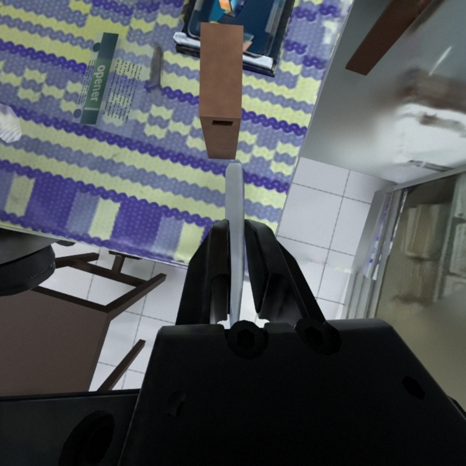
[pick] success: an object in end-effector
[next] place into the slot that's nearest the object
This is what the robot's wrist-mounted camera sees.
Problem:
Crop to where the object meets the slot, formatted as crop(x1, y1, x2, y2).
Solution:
crop(160, 90, 350, 280)
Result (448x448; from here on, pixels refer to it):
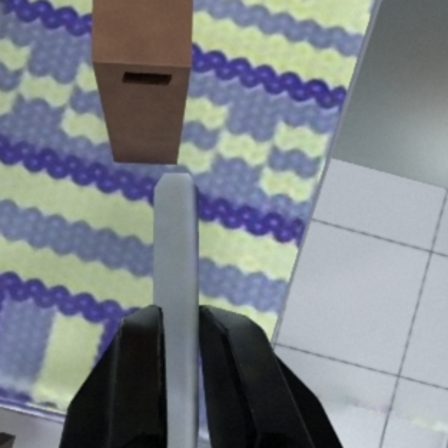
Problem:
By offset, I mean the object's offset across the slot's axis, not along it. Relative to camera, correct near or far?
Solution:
Far
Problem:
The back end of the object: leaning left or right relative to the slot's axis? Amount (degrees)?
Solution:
right, 1°
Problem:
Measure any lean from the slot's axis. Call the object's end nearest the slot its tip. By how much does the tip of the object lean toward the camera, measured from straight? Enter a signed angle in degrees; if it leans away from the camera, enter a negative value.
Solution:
9°
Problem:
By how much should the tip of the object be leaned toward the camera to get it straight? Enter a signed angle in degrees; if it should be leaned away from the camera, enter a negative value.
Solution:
-9°
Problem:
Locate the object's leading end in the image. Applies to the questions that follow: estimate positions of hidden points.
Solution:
(176, 173)
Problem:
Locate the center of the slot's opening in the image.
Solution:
(146, 78)
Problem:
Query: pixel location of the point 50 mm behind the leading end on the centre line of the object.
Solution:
(175, 371)
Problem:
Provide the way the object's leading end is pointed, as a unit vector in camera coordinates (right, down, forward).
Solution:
[0.00, -0.99, -0.17]
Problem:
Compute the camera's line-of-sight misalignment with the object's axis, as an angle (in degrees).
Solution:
77°
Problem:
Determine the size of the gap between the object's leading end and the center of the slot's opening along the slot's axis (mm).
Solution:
29 mm
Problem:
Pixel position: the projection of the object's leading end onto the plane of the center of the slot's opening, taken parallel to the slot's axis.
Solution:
(178, 54)
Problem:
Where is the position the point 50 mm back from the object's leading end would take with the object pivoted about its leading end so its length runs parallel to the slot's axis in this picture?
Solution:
(171, 377)
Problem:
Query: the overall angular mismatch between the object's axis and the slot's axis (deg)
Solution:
10°
